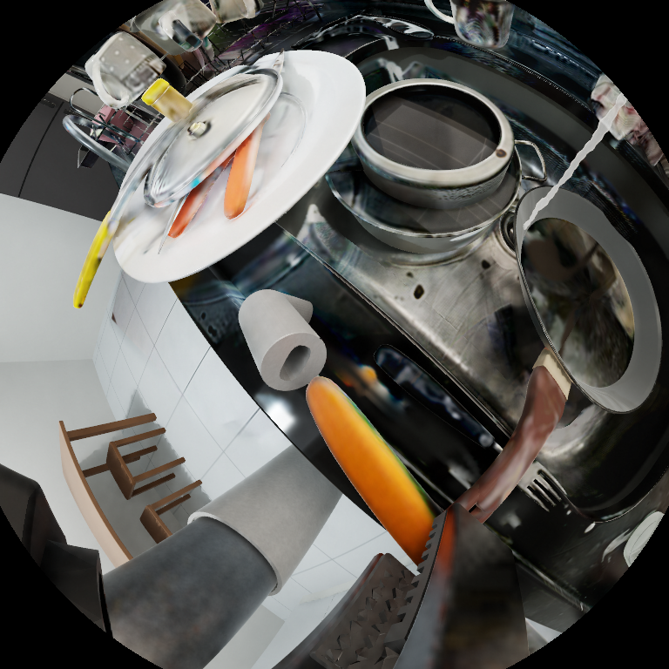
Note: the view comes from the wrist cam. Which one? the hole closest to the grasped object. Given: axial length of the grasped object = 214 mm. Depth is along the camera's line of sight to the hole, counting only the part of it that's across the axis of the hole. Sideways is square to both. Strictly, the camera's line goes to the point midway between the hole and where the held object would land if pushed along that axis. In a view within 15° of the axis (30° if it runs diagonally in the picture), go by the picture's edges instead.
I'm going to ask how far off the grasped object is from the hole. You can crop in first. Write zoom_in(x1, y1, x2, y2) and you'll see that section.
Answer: zoom_in(250, 300, 440, 490)
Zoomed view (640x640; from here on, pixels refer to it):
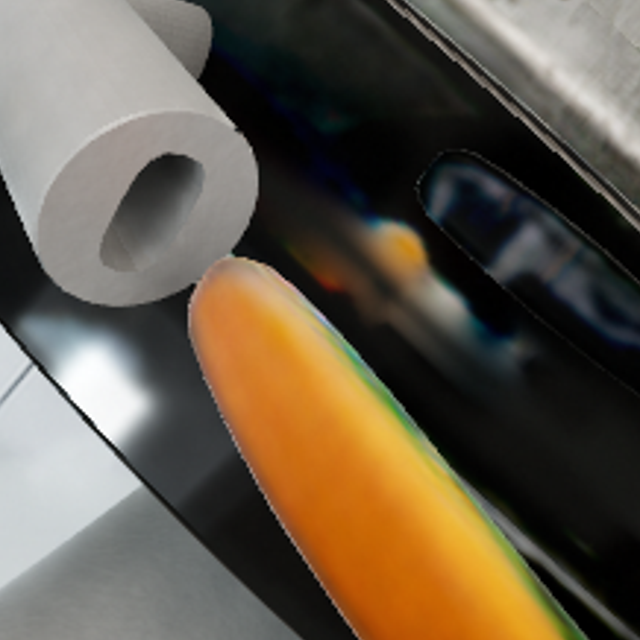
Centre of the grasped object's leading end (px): (216, 284)
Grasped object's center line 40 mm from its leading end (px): (401, 545)
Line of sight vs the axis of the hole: 43 deg
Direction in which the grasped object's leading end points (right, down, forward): [-0.47, -0.49, 0.74]
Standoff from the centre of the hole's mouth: 10.2 mm
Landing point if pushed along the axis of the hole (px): (182, 234)
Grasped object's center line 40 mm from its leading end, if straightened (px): (404, 546)
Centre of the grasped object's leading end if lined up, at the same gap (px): (185, 266)
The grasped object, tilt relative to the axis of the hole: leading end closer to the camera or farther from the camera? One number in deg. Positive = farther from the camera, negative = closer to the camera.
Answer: 1
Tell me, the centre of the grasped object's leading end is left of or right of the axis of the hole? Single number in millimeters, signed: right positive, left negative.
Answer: 1.9
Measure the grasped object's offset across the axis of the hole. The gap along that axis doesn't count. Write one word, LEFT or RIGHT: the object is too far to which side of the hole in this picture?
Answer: RIGHT
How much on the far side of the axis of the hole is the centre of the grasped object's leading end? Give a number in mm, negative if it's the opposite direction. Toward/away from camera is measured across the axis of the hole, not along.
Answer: 5.6
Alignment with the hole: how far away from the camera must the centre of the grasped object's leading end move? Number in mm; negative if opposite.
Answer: -5.6
